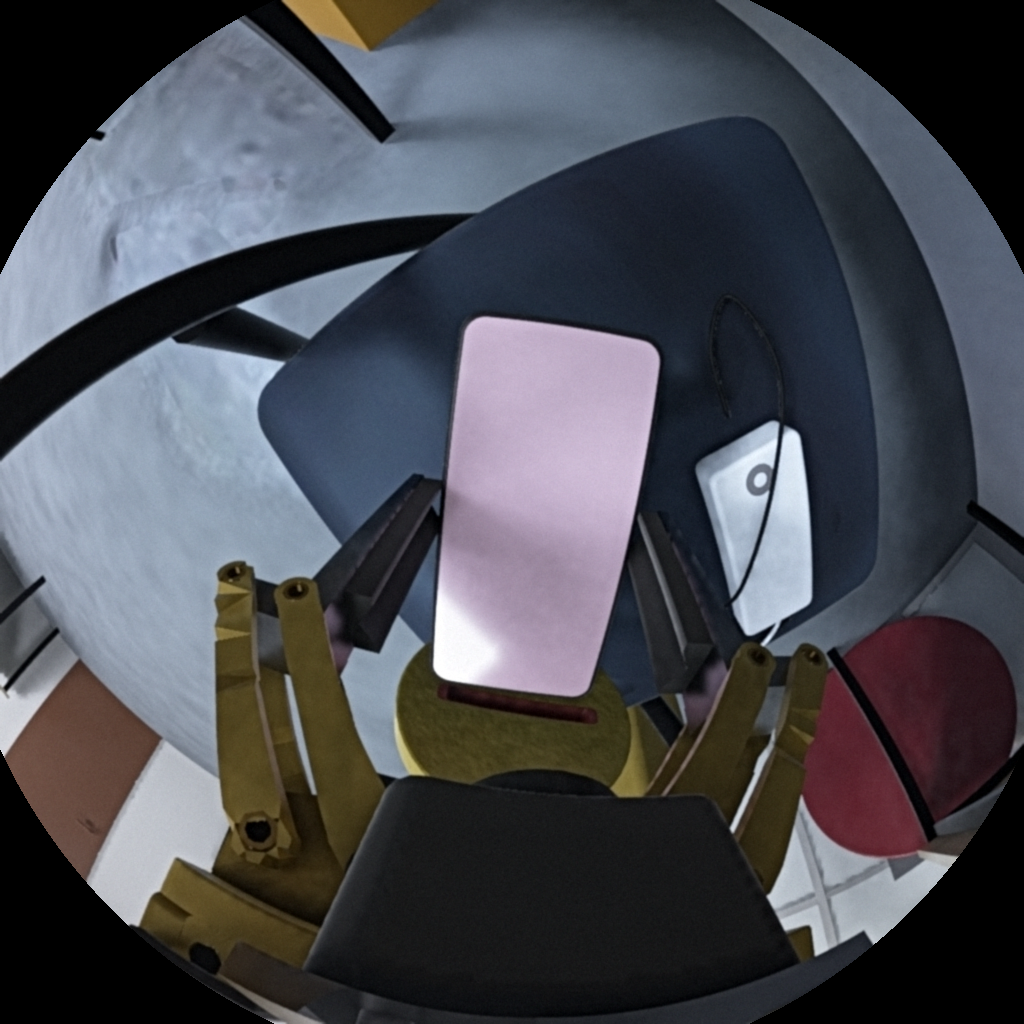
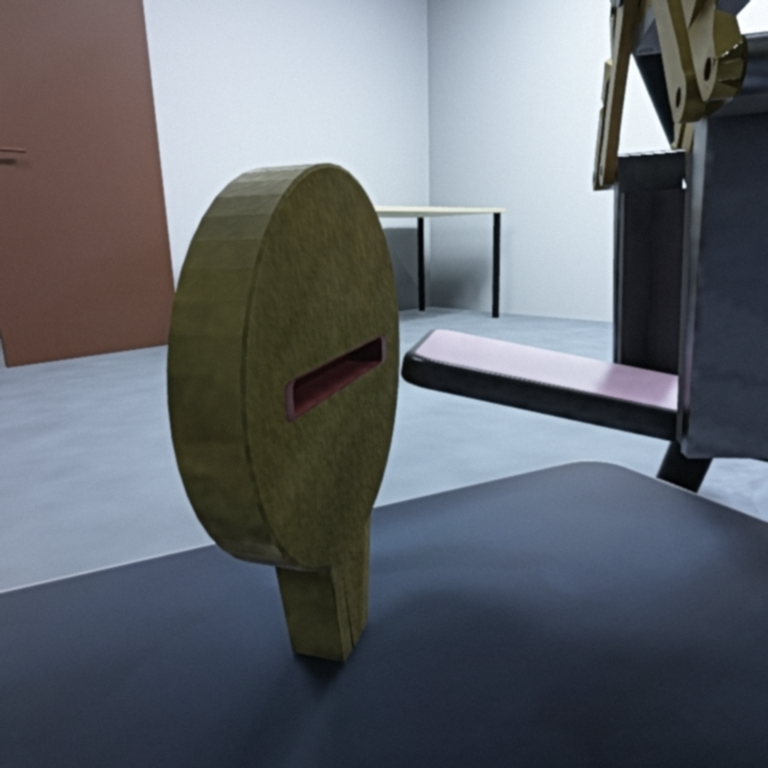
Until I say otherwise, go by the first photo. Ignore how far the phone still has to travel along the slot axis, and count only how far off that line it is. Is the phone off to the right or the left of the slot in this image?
The left
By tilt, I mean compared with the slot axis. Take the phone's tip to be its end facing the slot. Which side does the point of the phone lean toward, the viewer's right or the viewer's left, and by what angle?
The viewer's right, 10°
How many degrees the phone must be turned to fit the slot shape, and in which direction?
3° counterclockwise
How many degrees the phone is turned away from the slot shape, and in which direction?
3° clockwise
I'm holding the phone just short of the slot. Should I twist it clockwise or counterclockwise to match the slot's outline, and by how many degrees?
Counterclockwise, 3 degrees.
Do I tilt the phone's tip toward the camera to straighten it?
No.
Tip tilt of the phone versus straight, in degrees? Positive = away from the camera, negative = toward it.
-9°
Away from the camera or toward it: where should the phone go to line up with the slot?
Away from it
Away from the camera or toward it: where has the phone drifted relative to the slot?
Toward it
